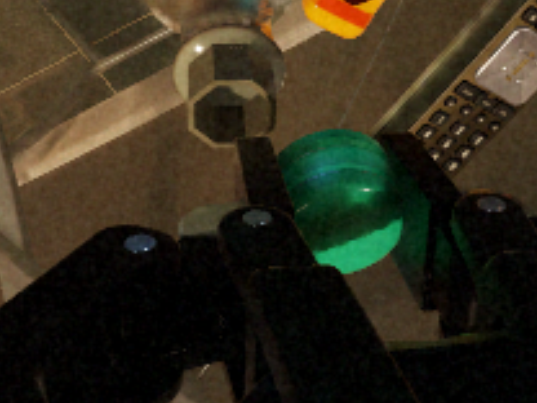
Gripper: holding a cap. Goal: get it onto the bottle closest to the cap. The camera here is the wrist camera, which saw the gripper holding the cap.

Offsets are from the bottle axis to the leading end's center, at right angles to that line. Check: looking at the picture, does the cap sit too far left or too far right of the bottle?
Too far right

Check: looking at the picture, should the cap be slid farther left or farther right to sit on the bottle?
Farther left

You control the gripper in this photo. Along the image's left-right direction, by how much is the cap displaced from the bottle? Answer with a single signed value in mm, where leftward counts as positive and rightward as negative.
-18.6 mm

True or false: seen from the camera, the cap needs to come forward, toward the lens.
True
